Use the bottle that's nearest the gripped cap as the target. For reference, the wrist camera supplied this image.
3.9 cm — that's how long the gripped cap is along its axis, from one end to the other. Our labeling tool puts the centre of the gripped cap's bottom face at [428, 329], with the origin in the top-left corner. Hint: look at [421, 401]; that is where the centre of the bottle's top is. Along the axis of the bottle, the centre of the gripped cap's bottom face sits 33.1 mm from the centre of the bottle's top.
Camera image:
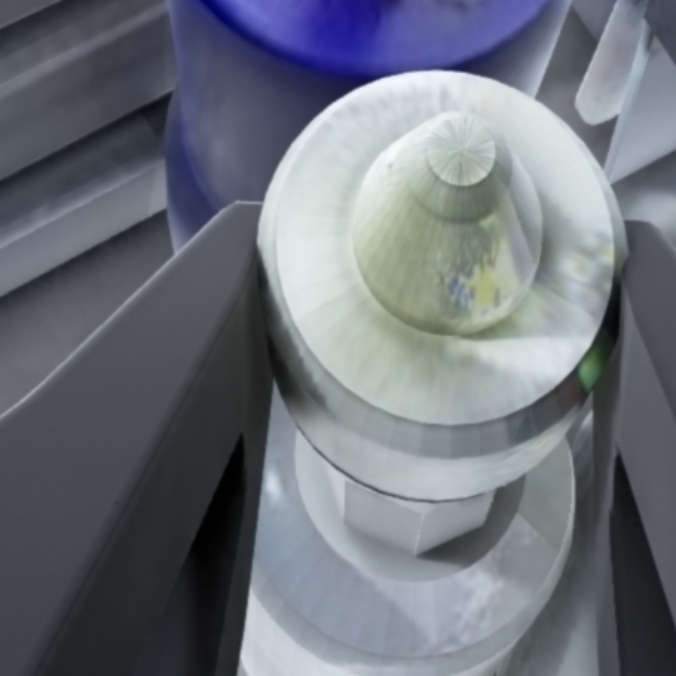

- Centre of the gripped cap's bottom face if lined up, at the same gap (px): [443, 277]

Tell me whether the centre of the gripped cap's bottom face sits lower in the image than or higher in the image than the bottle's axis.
Lower

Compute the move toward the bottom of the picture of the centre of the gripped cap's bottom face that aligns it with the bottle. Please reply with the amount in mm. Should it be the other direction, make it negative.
-3.6
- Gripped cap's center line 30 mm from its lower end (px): [441, 196]

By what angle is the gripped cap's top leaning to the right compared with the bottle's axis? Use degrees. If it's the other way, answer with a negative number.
-1

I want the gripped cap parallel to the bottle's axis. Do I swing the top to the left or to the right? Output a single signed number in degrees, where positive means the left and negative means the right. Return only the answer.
-1

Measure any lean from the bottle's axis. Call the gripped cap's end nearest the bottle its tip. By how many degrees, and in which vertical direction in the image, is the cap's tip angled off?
3° up

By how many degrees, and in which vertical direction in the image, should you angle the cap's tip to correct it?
3° down

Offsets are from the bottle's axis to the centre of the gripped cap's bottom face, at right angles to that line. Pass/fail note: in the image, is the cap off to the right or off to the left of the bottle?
Off to the left

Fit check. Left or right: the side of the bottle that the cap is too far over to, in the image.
Left
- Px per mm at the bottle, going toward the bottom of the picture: 11.9
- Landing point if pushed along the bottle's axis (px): [409, 445]
